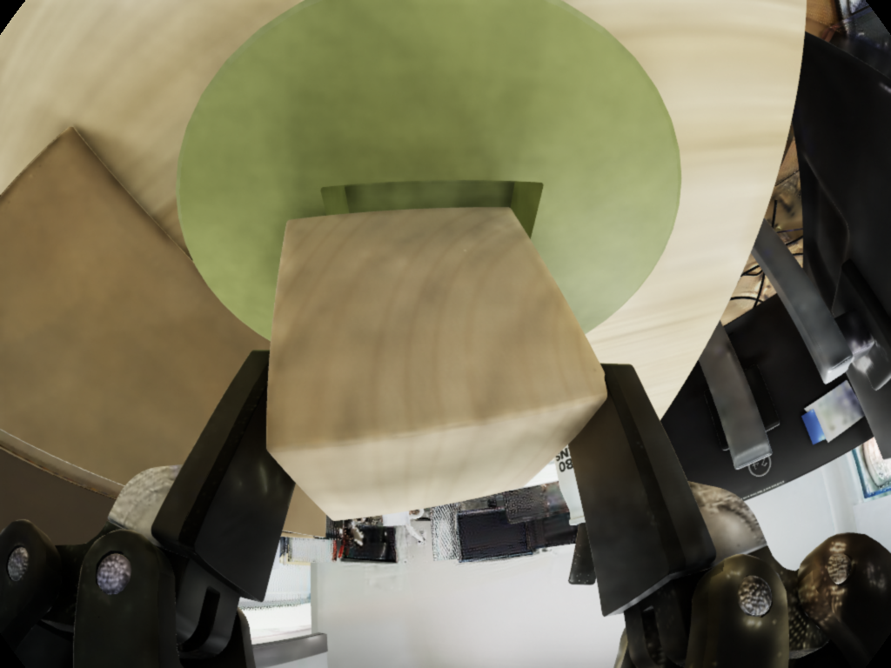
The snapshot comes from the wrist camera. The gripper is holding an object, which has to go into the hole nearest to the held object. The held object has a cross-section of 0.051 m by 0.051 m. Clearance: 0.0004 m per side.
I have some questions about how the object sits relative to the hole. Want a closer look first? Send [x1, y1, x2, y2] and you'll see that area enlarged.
[180, 50, 730, 600]
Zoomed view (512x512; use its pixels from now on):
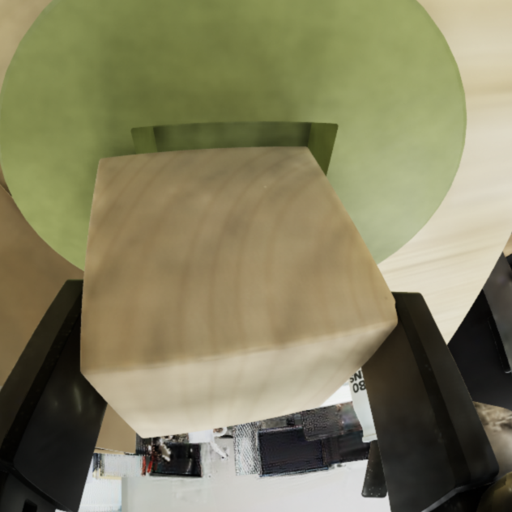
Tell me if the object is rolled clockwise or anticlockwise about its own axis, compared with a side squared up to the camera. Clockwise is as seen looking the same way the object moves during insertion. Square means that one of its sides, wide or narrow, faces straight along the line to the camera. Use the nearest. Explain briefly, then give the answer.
Across its leading end, its midline runs from (115, 233) to (289, 217)
Square to the camera, that would run from (118, 242) to (290, 207)
So it's rolled about 9° clockwise
Answer: Clockwise
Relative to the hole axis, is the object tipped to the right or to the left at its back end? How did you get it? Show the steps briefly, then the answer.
Leading end at (204, 223)
50 mm back along its center line: (242, 396)
If it were straight, that would be at (205, 404)
The difference has a component of 37.4 px to the right
At about 4.77 px/mm, that's 37.4 / 4.77 = 7.8 mm
Its back end leans asin(7.8 / 50) = 9° that way, so its leading end points to the left
Answer: Right
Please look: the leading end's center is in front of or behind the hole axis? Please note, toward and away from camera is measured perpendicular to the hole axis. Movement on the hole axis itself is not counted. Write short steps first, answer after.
Leading end at (204, 223), hole at (235, 196)
Gap along the axis ≈ 8.0 mm
Pushed straight in, it lands at (205, 203)
Its miss has a component of 6.8 px away from the viewer
Scale that way ≈ 2.36 px/mm
Offset = 6.8 / 2.36 = 2.9 mm
Answer: Behind
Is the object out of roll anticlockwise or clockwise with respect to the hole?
Clockwise
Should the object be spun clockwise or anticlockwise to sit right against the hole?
anticlockwise
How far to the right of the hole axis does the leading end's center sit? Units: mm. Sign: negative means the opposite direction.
-8.9
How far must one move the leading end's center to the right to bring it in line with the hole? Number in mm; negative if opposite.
8.9
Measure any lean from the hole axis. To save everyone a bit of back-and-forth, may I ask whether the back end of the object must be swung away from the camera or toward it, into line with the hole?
Away
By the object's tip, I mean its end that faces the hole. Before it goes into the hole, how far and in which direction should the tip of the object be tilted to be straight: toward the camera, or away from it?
4° toward the camera
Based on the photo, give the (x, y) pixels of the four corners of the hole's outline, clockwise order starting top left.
(130, 128), (338, 123), (307, 246), (162, 251)
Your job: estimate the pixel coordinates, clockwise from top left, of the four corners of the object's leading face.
(98, 157), (308, 145), (275, 269), (129, 285)
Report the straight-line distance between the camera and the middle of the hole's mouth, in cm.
10.2 cm
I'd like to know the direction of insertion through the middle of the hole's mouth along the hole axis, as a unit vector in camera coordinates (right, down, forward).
[-0.06, -0.83, 0.56]
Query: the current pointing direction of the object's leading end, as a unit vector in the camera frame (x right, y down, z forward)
[-0.22, -0.77, 0.59]
